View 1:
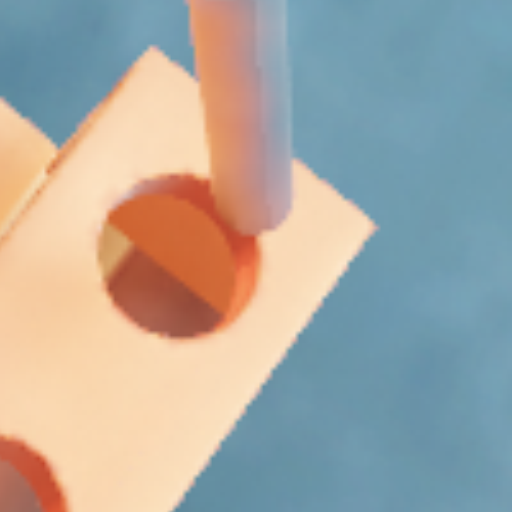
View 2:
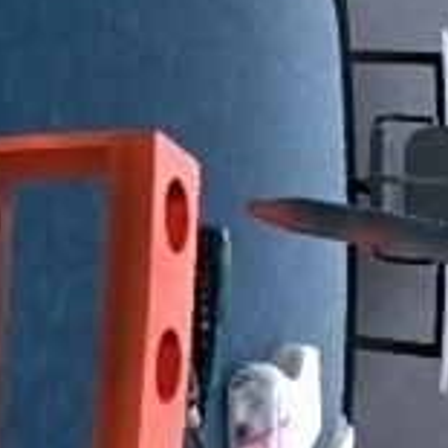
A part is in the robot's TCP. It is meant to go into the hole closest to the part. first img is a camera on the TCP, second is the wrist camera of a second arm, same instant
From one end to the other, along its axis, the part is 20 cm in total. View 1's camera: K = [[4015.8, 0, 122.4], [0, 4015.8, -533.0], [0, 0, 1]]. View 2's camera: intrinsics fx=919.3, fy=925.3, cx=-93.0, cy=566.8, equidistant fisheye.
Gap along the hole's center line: 11.4 mm
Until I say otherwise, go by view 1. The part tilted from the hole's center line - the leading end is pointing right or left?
Right
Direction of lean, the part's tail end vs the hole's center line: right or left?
Left
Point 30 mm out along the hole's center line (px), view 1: [274, 170]
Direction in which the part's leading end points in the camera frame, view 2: [-0.66, -0.34, 0.68]
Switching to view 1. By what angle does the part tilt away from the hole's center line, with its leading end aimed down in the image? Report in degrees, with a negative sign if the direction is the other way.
+1
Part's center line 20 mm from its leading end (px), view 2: [360, 226]
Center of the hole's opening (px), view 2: [177, 216]
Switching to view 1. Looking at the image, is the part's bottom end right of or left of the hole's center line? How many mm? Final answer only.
3.3 mm right
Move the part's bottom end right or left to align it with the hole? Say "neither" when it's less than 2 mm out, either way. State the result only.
Left
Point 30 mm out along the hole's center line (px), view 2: [357, 223]
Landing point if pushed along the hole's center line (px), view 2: [182, 206]
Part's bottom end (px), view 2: [248, 207]
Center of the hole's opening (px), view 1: [179, 255]
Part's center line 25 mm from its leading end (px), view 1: [249, 141]
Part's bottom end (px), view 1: [256, 222]
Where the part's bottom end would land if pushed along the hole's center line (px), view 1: [221, 252]
